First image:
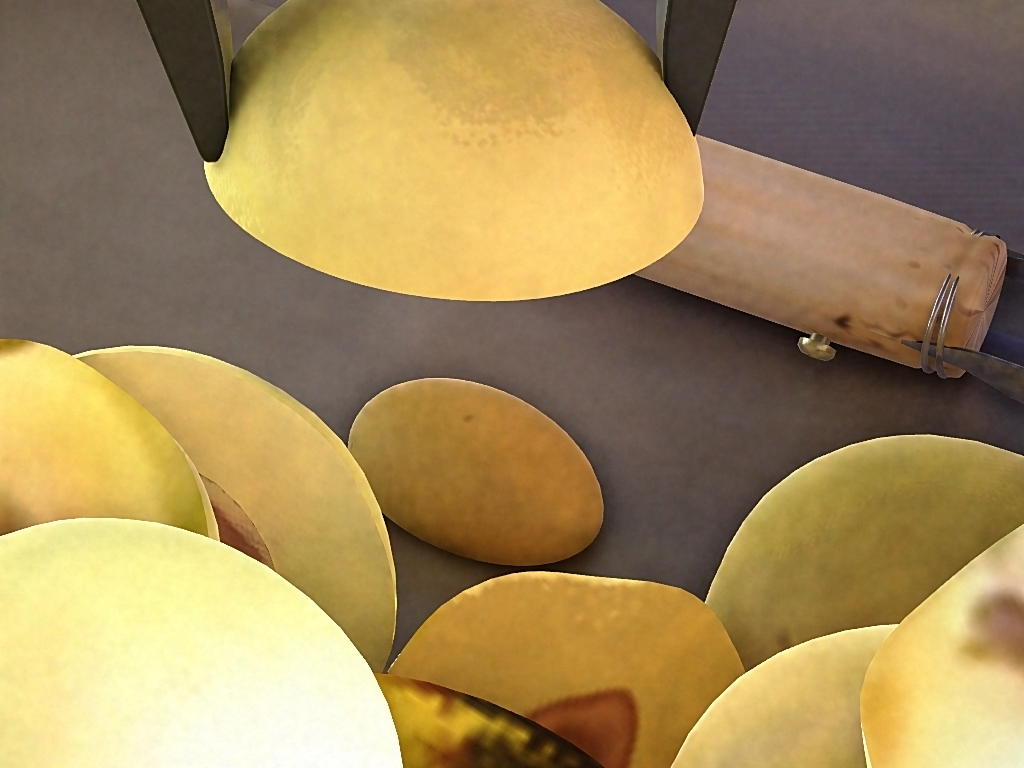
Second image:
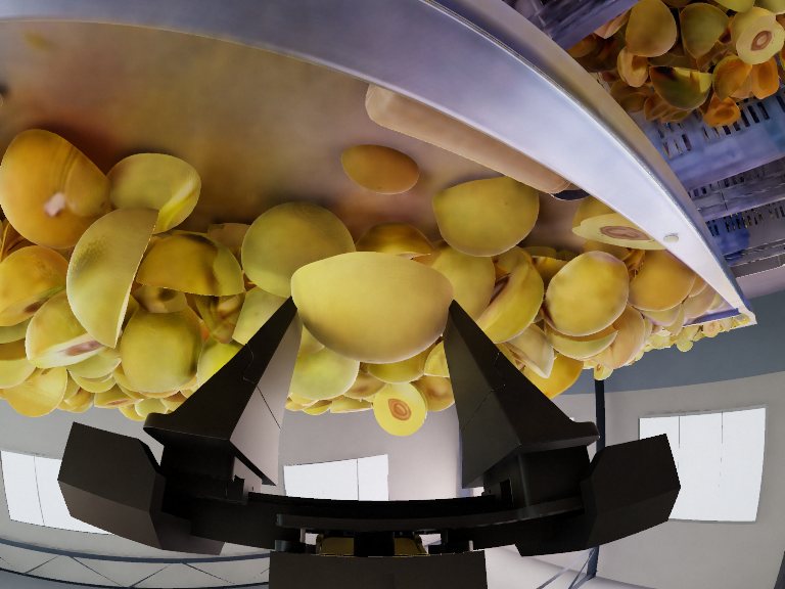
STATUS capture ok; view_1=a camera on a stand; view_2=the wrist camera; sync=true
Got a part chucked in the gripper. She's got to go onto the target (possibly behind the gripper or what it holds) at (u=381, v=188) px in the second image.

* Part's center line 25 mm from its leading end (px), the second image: (374, 350)
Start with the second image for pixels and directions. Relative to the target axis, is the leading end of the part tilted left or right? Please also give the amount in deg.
Right, 1°
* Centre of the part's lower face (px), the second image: (374, 292)
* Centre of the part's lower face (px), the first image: (451, 177)
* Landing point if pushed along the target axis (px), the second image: (372, 188)
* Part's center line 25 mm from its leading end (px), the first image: (448, 15)
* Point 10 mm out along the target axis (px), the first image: (474, 375)
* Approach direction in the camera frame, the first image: [-0.02, 0.69, 0.73]
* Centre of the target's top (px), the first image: (473, 422)
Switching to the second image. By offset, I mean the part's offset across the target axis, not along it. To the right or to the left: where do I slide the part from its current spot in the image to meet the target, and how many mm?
To the right, 4 mm
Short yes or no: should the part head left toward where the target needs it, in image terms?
No
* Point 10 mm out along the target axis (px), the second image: (381, 207)
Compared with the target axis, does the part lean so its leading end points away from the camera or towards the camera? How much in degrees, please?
Away, 11°
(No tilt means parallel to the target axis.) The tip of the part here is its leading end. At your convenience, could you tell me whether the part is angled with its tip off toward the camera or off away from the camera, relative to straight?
Away
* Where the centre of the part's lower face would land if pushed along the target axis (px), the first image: (447, 422)
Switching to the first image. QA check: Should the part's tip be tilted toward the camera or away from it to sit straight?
The tip should be tilted 11° away from the camera.
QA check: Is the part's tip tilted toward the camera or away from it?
The tip is tilted 11° toward the camera.
